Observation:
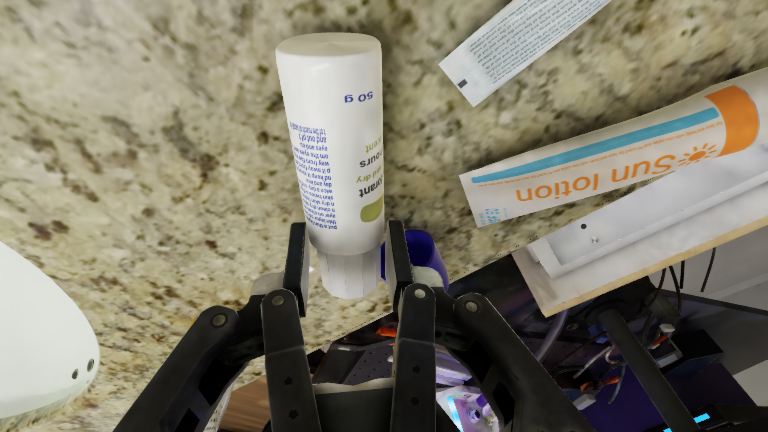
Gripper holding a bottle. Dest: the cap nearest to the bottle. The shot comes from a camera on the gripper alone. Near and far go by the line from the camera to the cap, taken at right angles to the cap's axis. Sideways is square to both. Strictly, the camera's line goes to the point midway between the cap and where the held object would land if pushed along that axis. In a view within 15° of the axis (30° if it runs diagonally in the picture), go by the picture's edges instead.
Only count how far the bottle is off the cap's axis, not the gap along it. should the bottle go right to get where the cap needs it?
yes
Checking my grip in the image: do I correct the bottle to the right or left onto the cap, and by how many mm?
Right, 31.4 mm
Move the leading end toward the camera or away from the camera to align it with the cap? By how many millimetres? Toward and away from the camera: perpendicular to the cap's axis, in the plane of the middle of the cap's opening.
away, 0.4 mm
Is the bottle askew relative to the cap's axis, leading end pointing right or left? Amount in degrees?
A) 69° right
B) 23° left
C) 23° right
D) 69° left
B
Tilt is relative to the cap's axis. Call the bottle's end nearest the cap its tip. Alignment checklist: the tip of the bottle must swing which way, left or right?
right
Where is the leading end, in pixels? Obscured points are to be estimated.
(351, 275)
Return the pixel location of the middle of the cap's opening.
(404, 253)
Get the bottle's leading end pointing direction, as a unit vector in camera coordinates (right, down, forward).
[0.00, 0.78, 0.62]
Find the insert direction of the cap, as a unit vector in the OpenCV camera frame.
[0.40, 0.66, 0.64]
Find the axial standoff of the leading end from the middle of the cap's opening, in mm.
11.7 mm
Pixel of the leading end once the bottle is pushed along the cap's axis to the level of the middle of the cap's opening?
(360, 286)
